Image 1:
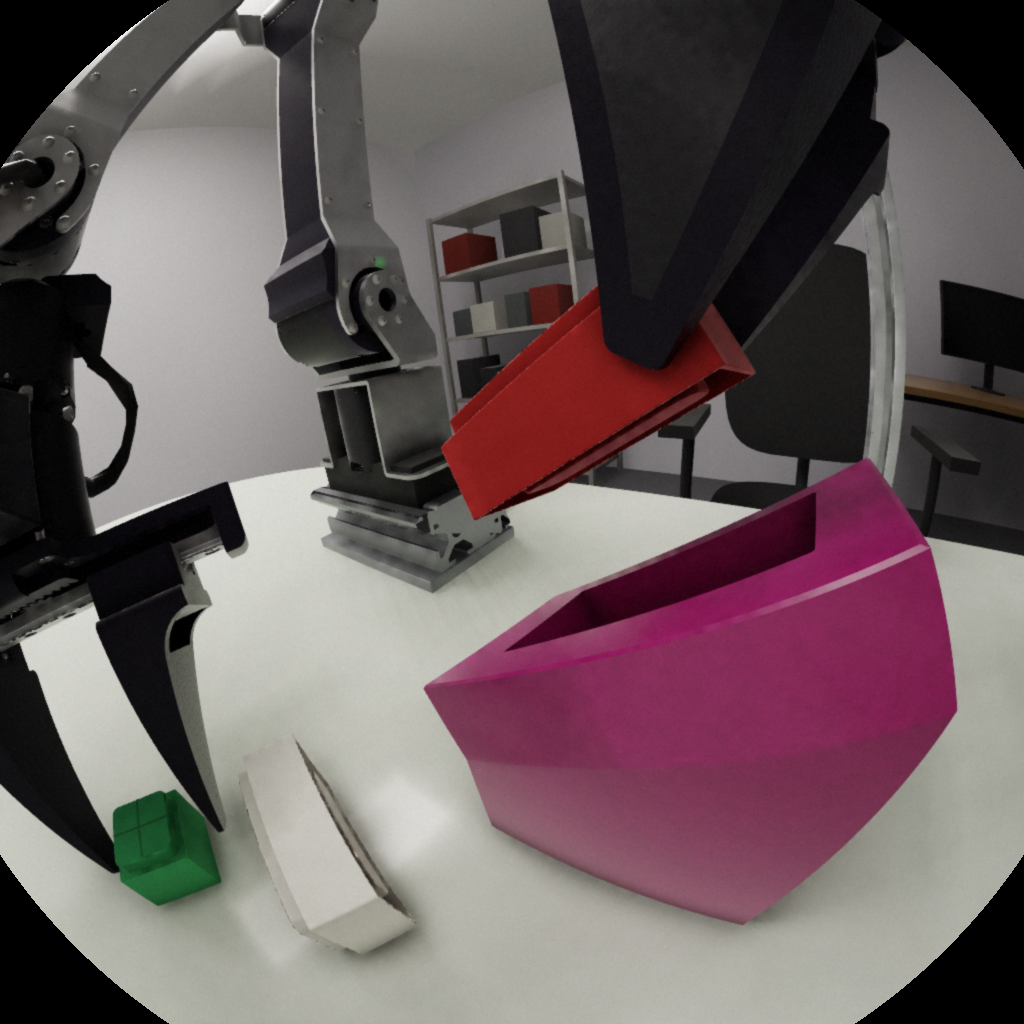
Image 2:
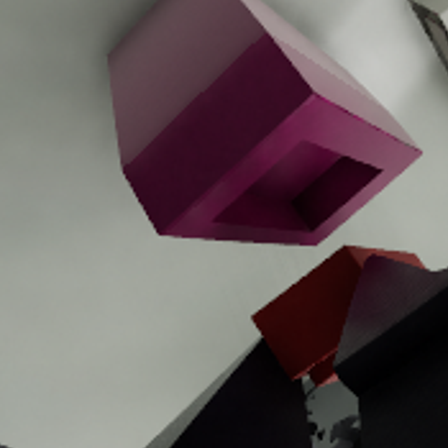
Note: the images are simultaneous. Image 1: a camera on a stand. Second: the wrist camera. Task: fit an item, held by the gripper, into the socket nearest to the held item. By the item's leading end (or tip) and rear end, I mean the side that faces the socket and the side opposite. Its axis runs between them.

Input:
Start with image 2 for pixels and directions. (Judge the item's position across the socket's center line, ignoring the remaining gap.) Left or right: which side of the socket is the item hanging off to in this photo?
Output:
left
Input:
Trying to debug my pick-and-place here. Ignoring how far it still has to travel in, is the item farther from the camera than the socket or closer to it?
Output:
Farther
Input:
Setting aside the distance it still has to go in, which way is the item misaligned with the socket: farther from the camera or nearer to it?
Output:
Farther
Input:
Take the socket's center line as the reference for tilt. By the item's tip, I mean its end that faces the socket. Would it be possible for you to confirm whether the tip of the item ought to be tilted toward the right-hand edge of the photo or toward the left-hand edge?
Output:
It ought to be tilted toward the left-hand edge.
